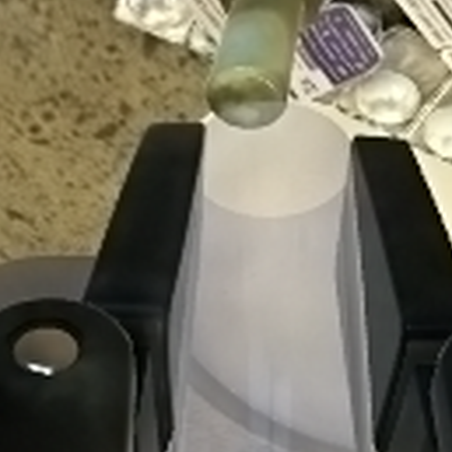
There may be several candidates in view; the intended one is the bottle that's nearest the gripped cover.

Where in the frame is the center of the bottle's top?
[244, 102]
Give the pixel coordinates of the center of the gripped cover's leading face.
[270, 163]
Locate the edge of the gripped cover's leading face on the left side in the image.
[187, 153]
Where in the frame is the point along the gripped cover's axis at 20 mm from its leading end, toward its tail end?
[270, 294]
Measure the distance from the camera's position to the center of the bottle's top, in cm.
10.2 cm
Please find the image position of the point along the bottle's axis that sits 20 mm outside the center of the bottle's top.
[218, 205]
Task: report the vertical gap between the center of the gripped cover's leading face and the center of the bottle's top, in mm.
14.0
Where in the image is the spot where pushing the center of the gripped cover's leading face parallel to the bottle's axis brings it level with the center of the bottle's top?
[284, 94]
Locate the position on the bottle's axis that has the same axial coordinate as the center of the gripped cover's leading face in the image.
[227, 171]
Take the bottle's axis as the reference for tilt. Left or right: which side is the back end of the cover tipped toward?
Right
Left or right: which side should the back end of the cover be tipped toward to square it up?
Left
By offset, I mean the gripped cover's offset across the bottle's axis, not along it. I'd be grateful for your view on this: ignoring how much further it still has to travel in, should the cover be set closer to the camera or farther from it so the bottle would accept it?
farther
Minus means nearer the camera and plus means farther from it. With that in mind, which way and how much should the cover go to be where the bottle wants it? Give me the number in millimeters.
+3.2 mm
